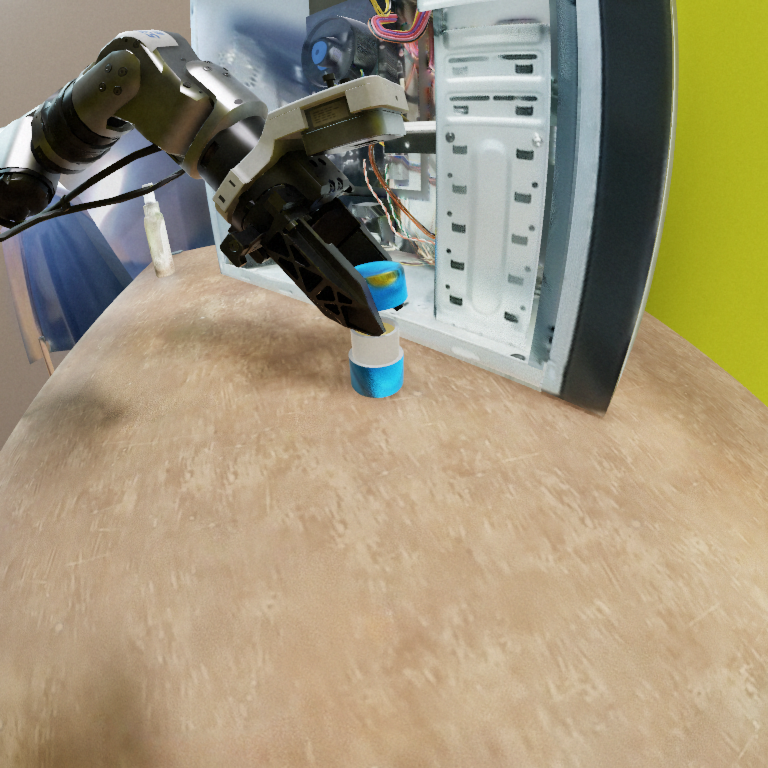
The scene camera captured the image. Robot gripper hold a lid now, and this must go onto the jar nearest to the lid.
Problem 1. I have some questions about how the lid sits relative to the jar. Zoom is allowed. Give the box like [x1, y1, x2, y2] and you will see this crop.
[300, 240, 420, 360]
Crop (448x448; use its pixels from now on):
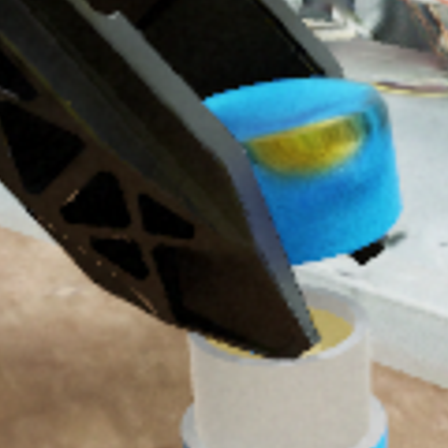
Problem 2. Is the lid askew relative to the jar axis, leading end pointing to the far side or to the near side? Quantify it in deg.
2° to the near side
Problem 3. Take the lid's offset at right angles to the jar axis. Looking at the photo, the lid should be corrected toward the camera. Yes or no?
Yes
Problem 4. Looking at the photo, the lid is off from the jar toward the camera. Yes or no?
No
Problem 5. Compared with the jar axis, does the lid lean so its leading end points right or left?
Right
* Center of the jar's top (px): (278, 322)
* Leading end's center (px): (293, 226)
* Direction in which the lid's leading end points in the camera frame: [0.15, 0.83, 0.54]
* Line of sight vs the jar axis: 63°
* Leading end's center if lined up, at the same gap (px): (275, 250)
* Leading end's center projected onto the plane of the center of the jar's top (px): (296, 296)
